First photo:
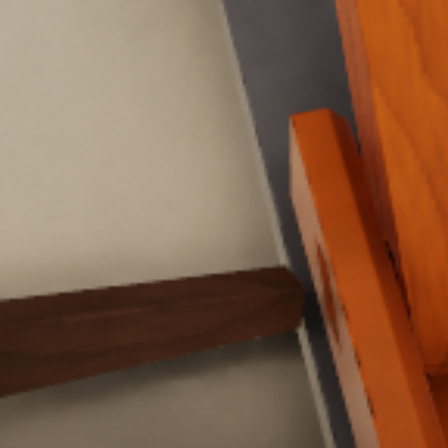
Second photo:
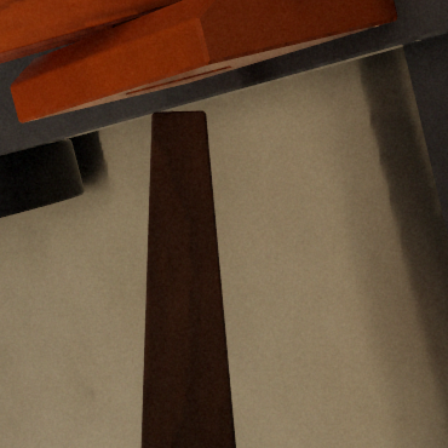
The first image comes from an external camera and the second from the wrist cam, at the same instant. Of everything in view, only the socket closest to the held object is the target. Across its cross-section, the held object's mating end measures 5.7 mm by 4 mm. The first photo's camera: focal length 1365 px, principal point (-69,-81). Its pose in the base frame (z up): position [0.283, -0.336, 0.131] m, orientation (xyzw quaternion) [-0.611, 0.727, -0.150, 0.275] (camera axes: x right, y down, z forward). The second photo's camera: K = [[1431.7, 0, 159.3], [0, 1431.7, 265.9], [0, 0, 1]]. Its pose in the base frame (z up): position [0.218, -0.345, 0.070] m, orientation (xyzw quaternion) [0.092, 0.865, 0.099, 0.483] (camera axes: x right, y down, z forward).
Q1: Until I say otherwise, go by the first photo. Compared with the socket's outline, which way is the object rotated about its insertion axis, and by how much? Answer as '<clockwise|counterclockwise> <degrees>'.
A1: clockwise 7
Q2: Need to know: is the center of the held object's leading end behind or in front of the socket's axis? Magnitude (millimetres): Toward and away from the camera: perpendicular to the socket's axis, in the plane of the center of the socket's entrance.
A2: 0 mm
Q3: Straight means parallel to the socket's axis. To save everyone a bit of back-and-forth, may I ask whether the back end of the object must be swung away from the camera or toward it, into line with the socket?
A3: Away
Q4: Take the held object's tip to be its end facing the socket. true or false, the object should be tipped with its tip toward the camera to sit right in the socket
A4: true
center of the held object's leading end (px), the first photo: (294,296)
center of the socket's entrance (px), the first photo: (329,293)
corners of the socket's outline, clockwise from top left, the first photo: (316,239), (326,267), (342,347), (331,318)
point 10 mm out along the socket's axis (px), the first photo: (224,312)
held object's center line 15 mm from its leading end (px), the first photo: (147,322)
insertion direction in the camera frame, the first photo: [0.97, -0.22, -0.13]
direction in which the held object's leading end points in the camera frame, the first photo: [0.97, -0.10, 0.22]
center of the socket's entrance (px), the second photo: (175,79)
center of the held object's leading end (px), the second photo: (179,116)
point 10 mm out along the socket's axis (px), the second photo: (204,187)
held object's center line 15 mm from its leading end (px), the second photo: (183,281)
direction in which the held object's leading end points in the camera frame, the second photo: [-0.03, -0.98, 0.19]
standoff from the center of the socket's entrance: 3 mm
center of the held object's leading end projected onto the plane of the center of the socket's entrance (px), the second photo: (169,81)
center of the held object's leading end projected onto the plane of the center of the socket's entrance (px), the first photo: (328,290)
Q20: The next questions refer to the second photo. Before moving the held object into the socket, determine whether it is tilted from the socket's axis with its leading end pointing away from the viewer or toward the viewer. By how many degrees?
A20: away, 17°
